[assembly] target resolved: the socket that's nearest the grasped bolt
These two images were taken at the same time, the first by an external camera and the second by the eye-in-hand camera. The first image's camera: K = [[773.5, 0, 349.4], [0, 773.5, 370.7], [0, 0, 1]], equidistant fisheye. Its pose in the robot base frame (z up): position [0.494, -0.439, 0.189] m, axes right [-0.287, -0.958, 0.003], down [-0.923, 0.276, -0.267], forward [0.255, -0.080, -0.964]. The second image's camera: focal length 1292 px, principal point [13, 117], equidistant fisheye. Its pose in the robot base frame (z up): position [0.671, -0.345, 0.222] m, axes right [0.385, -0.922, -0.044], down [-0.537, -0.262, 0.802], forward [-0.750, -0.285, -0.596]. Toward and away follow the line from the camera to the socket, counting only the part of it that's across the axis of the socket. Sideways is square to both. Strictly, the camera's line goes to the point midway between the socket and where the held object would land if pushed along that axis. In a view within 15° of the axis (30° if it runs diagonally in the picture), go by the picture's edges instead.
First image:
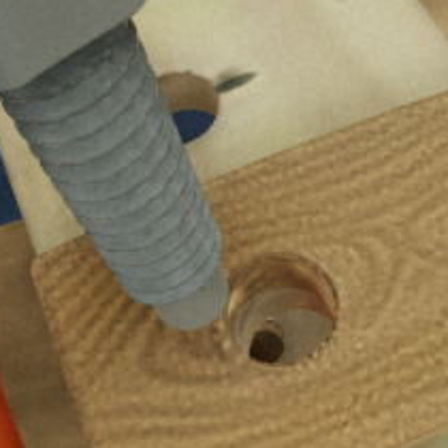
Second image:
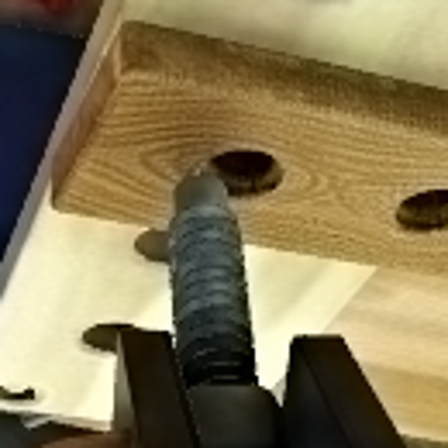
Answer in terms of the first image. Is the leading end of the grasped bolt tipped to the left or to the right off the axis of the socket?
Right
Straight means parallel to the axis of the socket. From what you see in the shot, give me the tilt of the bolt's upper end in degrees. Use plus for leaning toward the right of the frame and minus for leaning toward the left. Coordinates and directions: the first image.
-2.1°
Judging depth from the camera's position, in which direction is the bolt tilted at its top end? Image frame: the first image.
Away from the camera's position
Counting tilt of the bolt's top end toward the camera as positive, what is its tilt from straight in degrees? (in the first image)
-9.7°
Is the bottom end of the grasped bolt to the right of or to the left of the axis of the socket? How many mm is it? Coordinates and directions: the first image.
9 mm left
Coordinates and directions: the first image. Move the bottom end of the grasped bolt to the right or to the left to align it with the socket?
Right
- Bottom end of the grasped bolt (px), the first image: [192, 298]
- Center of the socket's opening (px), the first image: [278, 308]
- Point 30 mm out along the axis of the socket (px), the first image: [247, 179]
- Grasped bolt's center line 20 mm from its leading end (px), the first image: [132, 188]
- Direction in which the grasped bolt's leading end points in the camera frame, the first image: [0.09, 0.40, 0.91]
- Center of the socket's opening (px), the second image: [240, 175]
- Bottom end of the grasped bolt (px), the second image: [199, 190]
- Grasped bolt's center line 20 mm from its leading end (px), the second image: [209, 291]
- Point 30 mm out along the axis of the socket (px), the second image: [250, 342]
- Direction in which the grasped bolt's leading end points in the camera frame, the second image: [0.03, -0.69, 0.73]
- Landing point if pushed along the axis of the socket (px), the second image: [198, 157]
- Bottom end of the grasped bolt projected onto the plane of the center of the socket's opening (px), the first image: [203, 317]
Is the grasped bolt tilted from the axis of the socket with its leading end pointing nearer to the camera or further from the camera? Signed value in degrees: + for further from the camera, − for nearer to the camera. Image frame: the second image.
+9.6
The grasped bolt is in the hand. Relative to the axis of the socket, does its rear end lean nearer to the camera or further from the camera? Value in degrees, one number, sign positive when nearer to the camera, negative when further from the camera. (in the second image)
+9.6
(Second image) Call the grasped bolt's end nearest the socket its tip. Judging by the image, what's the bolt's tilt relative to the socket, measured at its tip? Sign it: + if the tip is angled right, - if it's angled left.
-2.5°
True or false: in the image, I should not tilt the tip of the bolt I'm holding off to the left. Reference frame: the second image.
True
